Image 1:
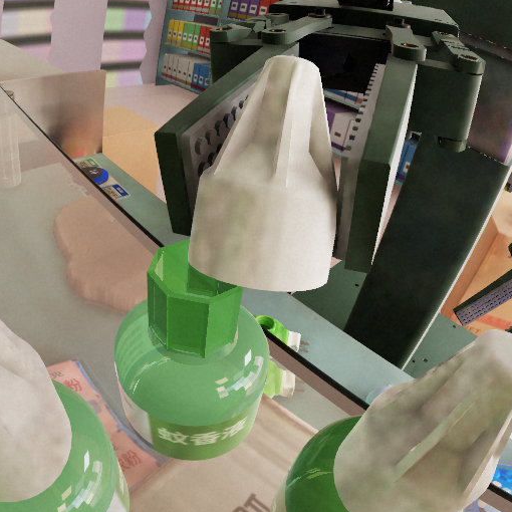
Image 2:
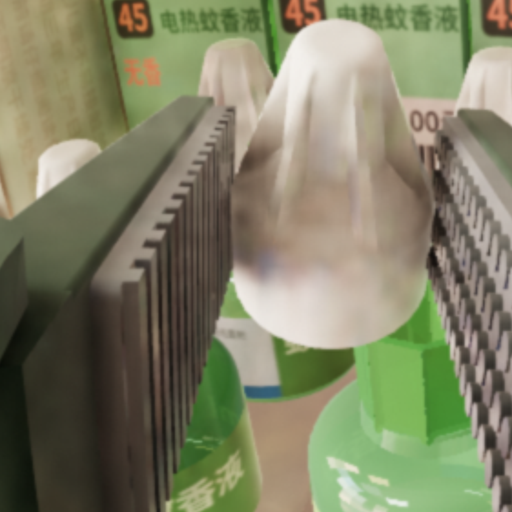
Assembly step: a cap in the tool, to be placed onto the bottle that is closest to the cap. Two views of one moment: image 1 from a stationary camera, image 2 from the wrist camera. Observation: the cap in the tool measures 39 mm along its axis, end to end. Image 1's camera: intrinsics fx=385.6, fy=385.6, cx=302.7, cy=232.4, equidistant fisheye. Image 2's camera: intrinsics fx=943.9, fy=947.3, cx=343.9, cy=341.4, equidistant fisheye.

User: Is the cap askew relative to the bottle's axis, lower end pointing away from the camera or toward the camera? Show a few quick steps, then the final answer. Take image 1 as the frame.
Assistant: If it were straight, the cap would be seen about 53° from end-on
It's seen about 74° from end-on
Its rear end leans 74 - 53 = 21° away from the camera, so its lower end points toward the camera
Answer: Toward

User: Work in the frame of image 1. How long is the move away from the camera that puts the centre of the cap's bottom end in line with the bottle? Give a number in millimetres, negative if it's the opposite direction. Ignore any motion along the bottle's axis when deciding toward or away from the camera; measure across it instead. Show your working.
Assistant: Image 1: lower end at [257, 266], bottle at [197, 268]
Image 2: lower end at [330, 271], bottle at [425, 306]
Let g be the gap along the axis, d the offset away from image 1's camera, and s the offset to the right in image 1
s ≈ 11.9 mm
In image 1 it looks 1.4 mm out along the axis: 0.78 g + 0.62 d - 0.06 s = 1.4
In image 2 it looks 5.7 mm out along the axis: 0.85 g - 0.5 d - 0.19 s = 5.7
Solving: g = 6.5 mm, d = -4.8 mm
Answer: 4.8

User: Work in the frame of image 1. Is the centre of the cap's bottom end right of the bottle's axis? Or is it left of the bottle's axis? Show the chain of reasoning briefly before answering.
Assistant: Lower end at [257, 266], bottle at [197, 268]
Gap along the axis ≈ 6.6 mm
Pushed straight on, it lands at [252, 292]
Its miss has a component of 57.7 px right
Scale that way ≈ 4.86 px/mm
Offset = 57.7 / 4.86 = 11.9 mm
Answer: Right
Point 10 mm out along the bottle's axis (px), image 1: [201, 228]
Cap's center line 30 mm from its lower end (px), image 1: [284, 109]
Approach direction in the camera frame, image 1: [-0.23, 0.83, 0.51]
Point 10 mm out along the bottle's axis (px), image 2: [421, 244]
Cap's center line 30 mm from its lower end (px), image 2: [336, 103]
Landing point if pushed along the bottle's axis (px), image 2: [335, 311]
